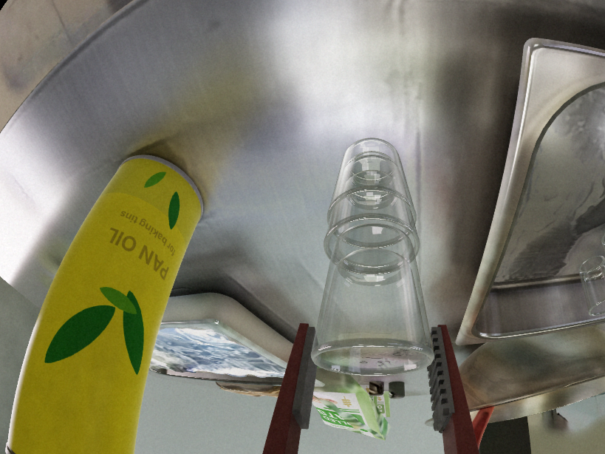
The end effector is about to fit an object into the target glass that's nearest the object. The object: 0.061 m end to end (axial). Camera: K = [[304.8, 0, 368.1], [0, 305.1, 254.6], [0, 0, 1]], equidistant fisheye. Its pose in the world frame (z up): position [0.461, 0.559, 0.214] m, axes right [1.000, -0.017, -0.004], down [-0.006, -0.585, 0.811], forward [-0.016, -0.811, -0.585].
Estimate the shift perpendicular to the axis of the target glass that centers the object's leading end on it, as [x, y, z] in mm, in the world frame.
[-0.8, -6.9, 0.0]

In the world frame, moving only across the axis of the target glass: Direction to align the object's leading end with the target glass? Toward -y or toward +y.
-y

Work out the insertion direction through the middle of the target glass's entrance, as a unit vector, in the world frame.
[0.00, 0.00, -1.00]

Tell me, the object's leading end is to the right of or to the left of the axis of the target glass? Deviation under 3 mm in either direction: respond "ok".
ok

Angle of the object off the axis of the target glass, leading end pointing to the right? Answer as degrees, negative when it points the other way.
+0.2

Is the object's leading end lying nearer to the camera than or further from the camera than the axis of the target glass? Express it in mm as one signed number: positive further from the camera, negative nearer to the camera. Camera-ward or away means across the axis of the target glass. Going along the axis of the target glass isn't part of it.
-6.9

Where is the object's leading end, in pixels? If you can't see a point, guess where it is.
[373, 246]

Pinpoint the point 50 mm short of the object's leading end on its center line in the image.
[373, 341]

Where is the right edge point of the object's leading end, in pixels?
[411, 246]

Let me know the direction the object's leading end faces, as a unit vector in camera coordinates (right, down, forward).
[0.01, -0.82, 0.57]

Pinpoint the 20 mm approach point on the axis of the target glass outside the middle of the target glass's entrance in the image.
[371, 282]

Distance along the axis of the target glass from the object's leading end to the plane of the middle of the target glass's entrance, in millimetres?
3.1 mm

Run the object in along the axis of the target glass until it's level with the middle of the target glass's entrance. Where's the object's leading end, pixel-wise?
[373, 242]

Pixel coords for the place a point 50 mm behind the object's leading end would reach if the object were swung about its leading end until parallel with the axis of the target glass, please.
[373, 340]
